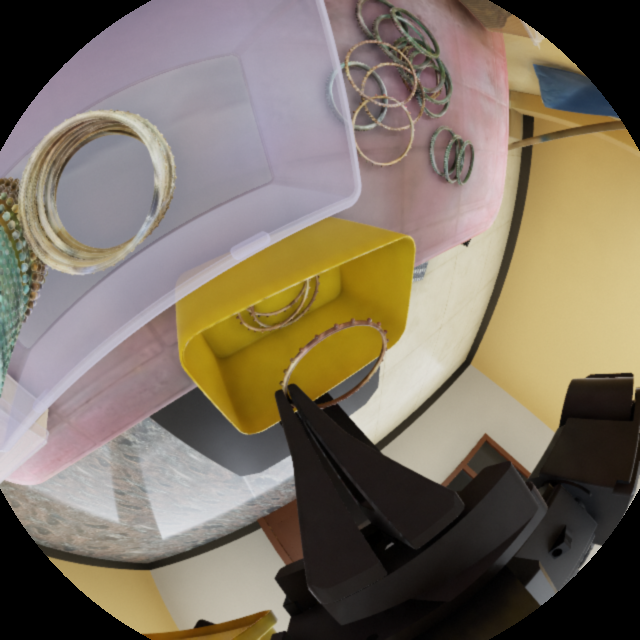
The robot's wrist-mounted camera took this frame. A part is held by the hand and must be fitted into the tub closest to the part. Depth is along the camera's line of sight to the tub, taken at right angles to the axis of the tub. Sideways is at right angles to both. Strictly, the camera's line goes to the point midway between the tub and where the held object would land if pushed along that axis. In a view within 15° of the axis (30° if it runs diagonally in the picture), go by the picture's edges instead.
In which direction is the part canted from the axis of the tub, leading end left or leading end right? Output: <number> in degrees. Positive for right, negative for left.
5.9
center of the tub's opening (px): (328, 342)
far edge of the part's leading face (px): (357, 387)
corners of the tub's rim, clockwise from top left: (172, 346), (415, 232), (402, 337), (247, 437)
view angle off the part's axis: 57.7 deg
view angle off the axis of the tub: 53.7 deg
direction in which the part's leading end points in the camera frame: [-0.46, -0.56, 0.69]
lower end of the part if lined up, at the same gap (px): (346, 360)
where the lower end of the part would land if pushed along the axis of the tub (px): (319, 349)
